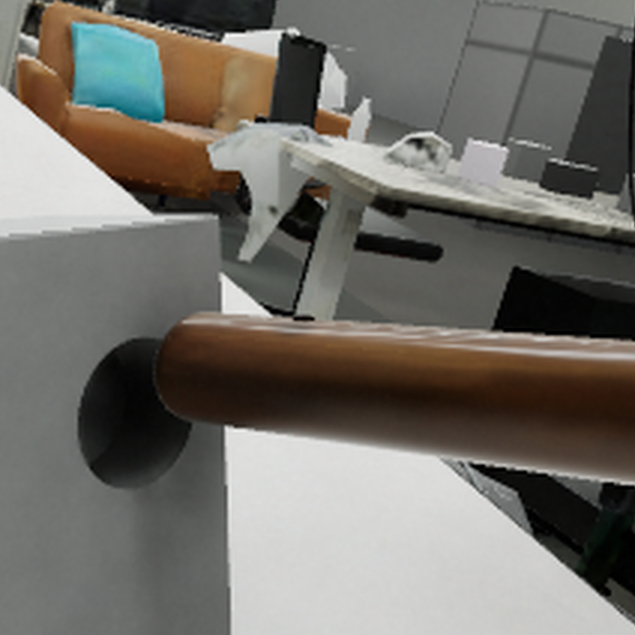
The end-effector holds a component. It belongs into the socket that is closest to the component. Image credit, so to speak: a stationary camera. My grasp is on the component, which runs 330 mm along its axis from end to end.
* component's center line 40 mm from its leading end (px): [552, 405]
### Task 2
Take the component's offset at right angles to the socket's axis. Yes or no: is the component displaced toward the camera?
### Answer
No
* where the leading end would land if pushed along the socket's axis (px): [167, 362]
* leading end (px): [183, 364]
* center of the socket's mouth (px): [139, 412]
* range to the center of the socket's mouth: 13.0 cm
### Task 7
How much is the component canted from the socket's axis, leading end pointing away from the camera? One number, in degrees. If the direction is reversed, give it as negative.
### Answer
-3
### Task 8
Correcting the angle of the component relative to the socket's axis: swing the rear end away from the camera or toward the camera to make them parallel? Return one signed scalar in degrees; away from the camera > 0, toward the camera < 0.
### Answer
-3
